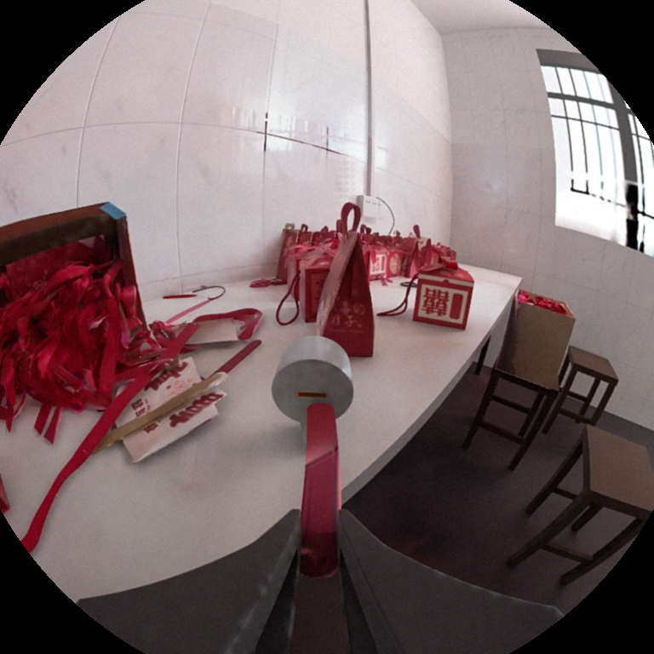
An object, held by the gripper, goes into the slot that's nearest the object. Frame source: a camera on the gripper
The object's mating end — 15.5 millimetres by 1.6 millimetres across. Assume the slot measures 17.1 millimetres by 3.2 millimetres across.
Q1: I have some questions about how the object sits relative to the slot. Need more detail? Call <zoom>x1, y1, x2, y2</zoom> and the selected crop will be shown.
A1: <zoom>250, 370, 380, 500</zoom>
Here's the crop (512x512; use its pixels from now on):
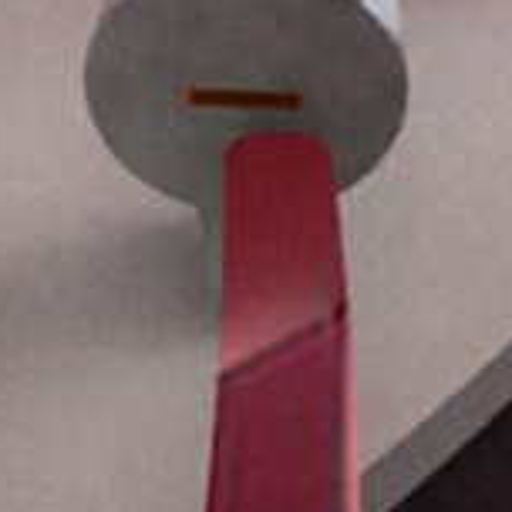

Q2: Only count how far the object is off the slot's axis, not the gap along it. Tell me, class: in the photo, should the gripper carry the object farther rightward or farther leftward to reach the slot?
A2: It should carry it farther leftward.

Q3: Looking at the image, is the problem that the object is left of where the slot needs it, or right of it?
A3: It's right of it.

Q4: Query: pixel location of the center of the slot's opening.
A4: (244, 99)

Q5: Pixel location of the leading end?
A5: (280, 134)

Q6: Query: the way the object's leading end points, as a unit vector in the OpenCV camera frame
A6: [0.00, -0.37, 0.93]

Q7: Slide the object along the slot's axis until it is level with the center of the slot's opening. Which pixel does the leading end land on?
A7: (281, 98)
